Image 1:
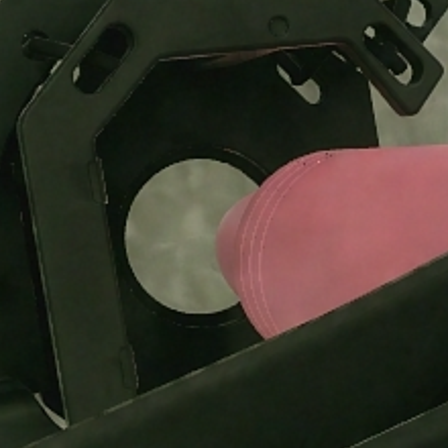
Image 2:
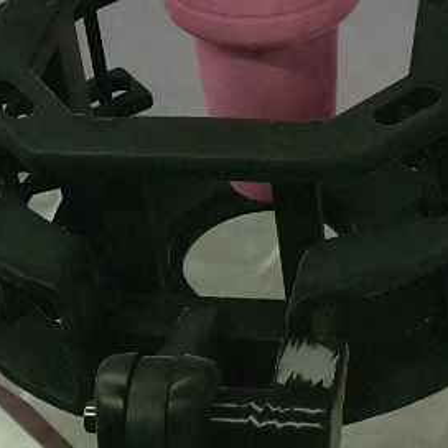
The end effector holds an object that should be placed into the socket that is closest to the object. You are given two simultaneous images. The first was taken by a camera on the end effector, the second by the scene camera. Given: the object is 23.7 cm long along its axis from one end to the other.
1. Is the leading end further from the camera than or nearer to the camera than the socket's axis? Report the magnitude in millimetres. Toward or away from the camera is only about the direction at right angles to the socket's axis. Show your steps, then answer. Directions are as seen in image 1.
Image 1: leading end at (258, 245), socket at (204, 236)
Image 2: leading end at (277, 176), socket at (259, 241)
Let g be the gap along the axis, d the offset away from image 1's camera, and s the offset downward in image 1
s ≈ 0.4 mm
In image 1 it looks 9.3 mm out along the axis: 0.26 g + 0.97 d = 9.3
In image 2 it looks 10.5 mm out along the axis: 0.79 g + 0.53 d - 0.32 s = 10.5
Solving: g = 8.6 mm, d = 7.3 mm
So: further, 7.3 mm
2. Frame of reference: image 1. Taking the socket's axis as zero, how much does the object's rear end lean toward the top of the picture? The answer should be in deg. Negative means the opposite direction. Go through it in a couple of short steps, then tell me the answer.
Leading end at (258, 245)
50 mm back along its center line: (371, 264)
If it were straight, that would be at (365, 258)
The difference has a component of 5.6 px toward the bottom of the picture
At about 7.27 px/mm, that's 5.6 / 7.27 = 0.8 mm
Its rear end leans asin(0.8 / 50) = 1° that way, so its leading end points toward the top of the picture
So: -1
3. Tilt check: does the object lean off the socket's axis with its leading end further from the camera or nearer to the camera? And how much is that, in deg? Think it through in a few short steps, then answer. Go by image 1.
If it were straight, the object would be seen about 17° from end-on
It's seen about 19° from end-on
Its rear end leans 19 - 17 = 2° further from the camera, so its leading end points nearer to the camera
So: nearer, 2 degrees
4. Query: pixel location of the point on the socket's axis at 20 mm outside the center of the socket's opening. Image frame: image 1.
(236, 240)
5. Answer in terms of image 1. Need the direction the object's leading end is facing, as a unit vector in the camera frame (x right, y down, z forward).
[-0.32, 0.00, 0.95]
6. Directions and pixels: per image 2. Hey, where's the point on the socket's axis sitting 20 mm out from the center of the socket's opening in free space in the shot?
(248, 145)
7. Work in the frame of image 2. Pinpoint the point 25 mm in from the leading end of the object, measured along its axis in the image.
(267, 49)
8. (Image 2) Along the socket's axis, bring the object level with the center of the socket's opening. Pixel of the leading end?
(281, 216)
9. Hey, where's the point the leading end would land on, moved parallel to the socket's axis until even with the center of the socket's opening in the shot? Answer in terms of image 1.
(244, 243)
